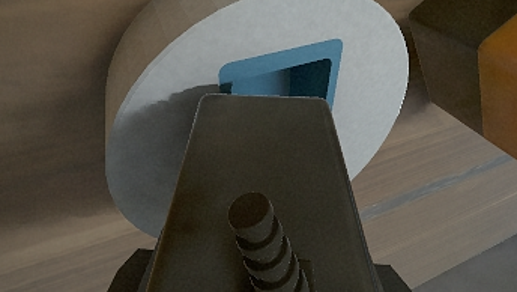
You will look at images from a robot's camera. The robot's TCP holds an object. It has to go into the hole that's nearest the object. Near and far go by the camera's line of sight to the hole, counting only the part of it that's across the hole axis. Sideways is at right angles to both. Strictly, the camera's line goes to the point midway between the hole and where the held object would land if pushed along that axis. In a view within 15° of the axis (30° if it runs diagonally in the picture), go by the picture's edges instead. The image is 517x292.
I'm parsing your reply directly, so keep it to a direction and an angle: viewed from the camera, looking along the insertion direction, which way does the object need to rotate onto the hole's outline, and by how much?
counterclockwise 2°

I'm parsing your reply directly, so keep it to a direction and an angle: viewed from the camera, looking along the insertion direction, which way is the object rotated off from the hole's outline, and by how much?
clockwise 2°

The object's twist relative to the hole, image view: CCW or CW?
CW

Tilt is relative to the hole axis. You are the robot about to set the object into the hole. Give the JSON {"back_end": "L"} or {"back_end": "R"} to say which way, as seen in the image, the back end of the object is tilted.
{"back_end": "L"}

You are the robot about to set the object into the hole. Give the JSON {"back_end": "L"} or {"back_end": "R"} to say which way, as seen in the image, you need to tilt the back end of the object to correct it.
{"back_end": "R"}

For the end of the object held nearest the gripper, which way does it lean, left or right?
left

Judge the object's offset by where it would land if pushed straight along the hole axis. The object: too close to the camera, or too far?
Too close

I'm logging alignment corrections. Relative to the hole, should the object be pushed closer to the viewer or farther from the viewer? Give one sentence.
It should be pushed farther from the viewer.

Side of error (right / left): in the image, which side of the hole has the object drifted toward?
Left
